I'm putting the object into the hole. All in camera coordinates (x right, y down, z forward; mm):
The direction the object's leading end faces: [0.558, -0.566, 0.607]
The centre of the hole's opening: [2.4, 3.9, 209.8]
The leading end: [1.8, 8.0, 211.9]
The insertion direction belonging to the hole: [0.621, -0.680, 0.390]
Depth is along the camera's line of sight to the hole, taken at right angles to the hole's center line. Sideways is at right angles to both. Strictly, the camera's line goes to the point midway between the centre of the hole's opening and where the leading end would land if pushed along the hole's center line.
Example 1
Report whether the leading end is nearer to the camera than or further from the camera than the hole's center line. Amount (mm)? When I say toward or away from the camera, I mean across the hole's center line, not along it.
further, 3.3 mm
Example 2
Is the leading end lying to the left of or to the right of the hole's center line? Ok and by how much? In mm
right, 2.2 mm
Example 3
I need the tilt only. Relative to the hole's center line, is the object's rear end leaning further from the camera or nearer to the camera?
nearer
